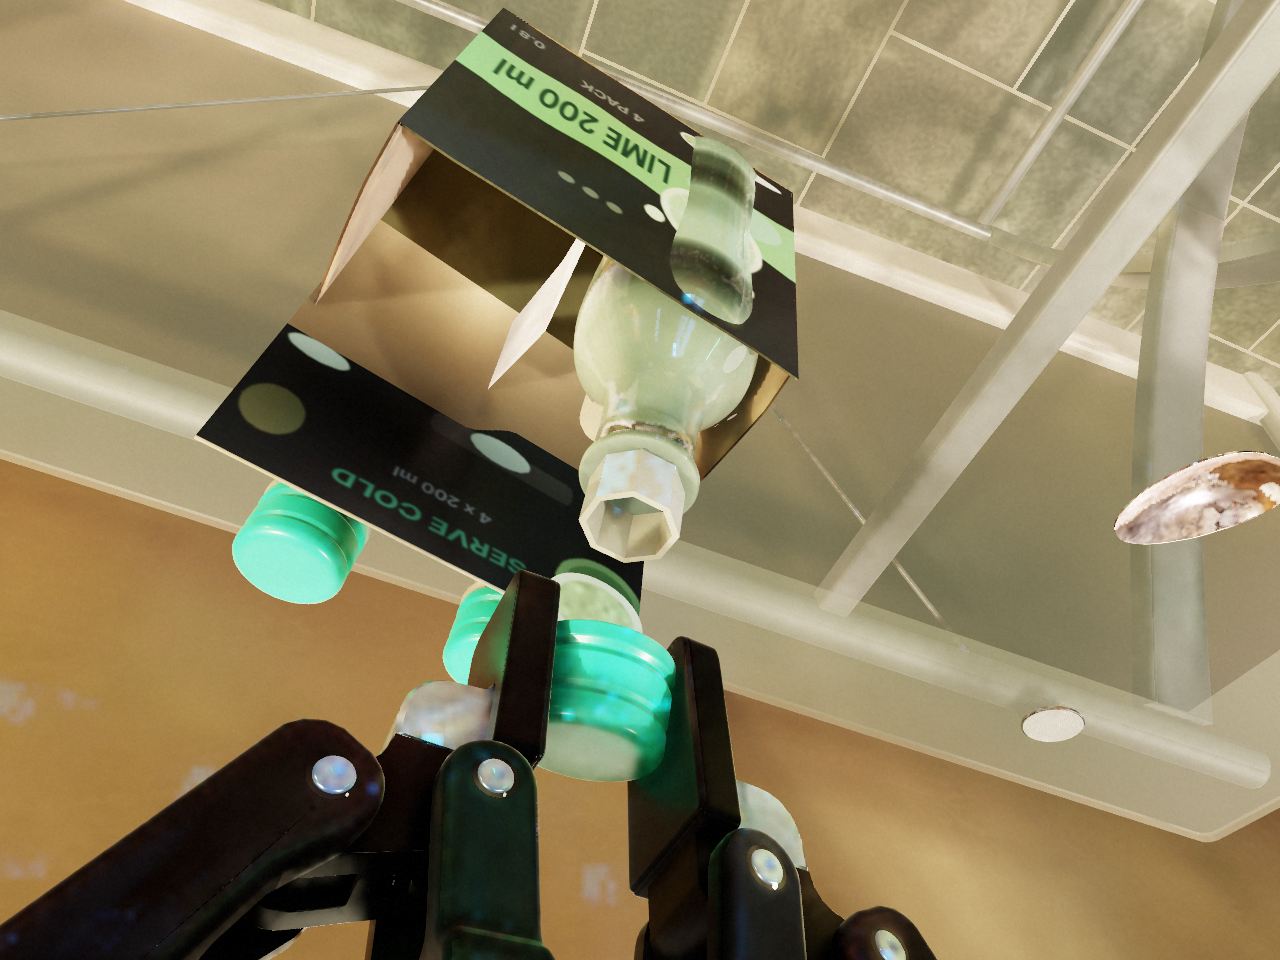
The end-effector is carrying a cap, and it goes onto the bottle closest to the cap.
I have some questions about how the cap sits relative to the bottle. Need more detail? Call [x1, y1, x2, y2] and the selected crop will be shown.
[480, 410, 900, 830]
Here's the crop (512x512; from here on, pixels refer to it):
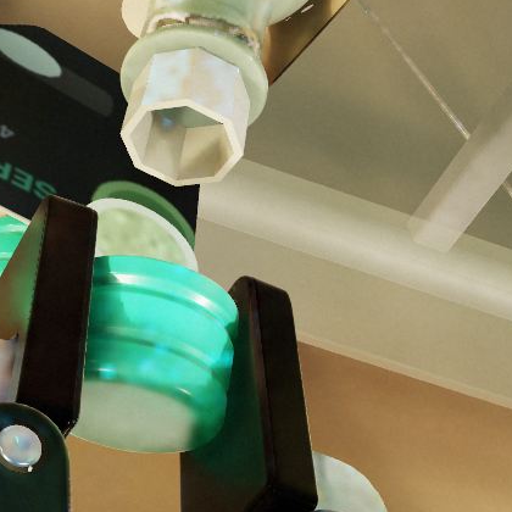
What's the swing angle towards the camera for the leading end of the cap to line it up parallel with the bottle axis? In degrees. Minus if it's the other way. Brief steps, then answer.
If it were straight, the cap would be seen about 54° from end-on
It's seen about 63° from end-on
Its back end leans 63 - 54 = 9° away from the camera, so its leading end points towards the camera
=> -9
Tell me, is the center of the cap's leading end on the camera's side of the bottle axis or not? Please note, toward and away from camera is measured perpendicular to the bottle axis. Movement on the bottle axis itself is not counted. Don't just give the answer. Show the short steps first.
Leading end at (147, 302), bottle at (181, 144)
Gap along the axis ≈ 36.2 mm
Pushed straight on, it lands at (183, 124)
Its miss has a component of 19.2 px towards the camera
Scale that way ≈ 4.28 px/mm
Offset = 19.2 / 4.28 = 4.5 mm
=> Yes
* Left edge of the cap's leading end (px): (55, 284)
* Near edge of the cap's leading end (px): (156, 256)
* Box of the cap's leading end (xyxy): [55, 253, 239, 346]
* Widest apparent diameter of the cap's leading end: 186 px
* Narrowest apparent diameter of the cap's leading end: 87 px
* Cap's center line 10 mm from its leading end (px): (133, 369)
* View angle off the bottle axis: 45°
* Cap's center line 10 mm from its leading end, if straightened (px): (134, 364)
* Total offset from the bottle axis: 4.5 mm
